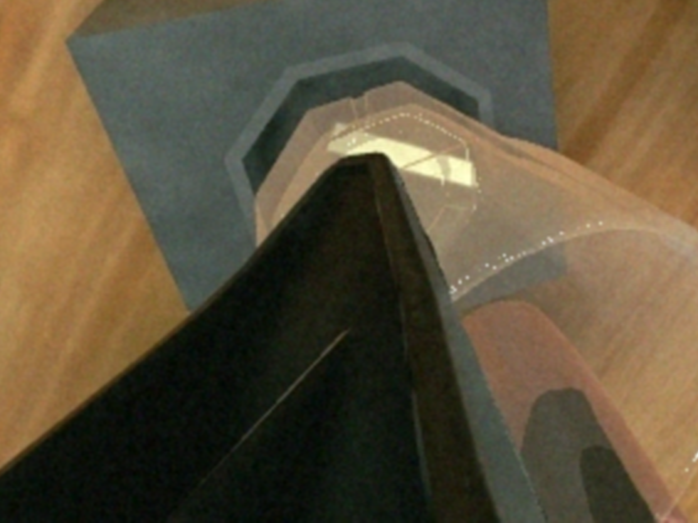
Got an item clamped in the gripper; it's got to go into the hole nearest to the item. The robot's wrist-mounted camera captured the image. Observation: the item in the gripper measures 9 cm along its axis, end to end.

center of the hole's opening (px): (374, 168)
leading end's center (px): (378, 191)
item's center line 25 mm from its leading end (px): (408, 237)
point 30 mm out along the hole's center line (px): (389, 232)
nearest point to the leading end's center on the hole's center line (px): (379, 189)
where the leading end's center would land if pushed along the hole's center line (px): (373, 170)
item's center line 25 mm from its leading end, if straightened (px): (392, 249)
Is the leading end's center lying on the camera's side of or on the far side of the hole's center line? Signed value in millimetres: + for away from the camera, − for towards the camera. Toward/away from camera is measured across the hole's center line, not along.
1
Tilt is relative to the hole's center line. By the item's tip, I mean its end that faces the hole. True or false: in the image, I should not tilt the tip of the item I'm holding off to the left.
True
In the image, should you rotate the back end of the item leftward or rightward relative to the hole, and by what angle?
Leftward, 11°
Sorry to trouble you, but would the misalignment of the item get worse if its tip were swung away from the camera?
Yes
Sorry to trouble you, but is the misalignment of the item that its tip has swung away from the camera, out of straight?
Yes
